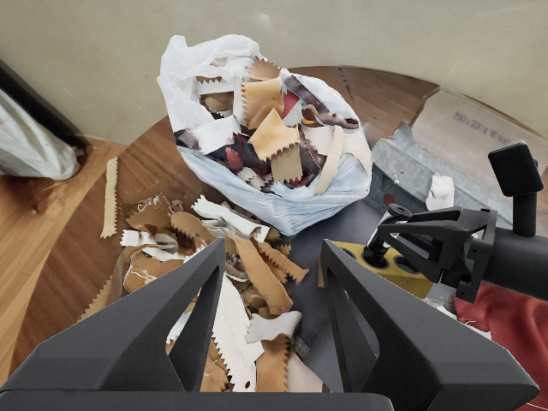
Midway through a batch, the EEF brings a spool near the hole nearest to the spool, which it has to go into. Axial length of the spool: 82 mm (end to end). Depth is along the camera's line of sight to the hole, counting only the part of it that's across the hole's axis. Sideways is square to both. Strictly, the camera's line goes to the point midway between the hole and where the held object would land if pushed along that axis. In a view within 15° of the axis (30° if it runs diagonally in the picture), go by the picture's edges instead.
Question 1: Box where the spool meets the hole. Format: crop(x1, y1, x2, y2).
crop(310, 180, 430, 300)
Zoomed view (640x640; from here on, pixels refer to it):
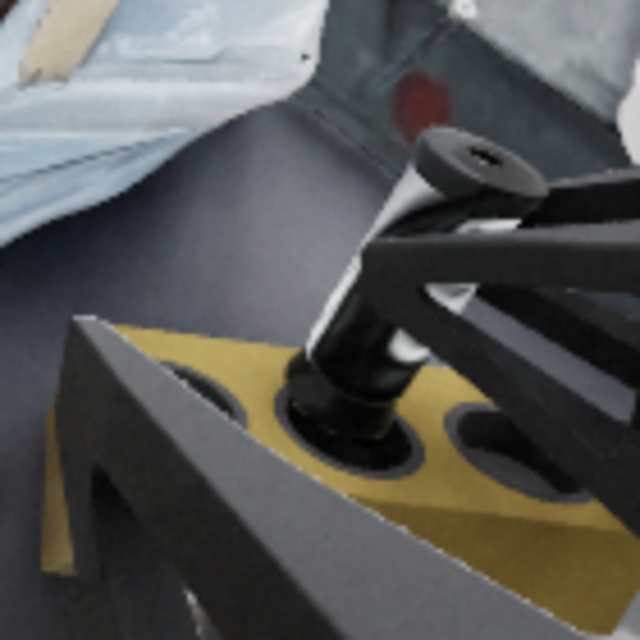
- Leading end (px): x=333, y=401
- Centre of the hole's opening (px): x=346, y=427
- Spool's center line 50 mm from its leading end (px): x=422, y=261
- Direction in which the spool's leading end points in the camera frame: [-0.19, 0.82, 0.54]
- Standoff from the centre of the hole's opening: 2.2 mm
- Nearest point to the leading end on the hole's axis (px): x=349, y=420
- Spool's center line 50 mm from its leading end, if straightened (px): x=394, y=246
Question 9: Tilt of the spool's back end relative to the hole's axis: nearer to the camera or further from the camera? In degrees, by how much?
Nearer, 2°
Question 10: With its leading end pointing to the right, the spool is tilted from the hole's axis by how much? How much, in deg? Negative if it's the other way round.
-8
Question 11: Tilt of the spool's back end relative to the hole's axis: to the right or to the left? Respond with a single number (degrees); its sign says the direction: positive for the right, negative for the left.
+8
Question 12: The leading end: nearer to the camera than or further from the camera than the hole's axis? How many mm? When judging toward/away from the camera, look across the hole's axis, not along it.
Further, 5.6 mm
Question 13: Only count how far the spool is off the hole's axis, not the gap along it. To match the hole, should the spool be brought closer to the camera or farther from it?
Closer
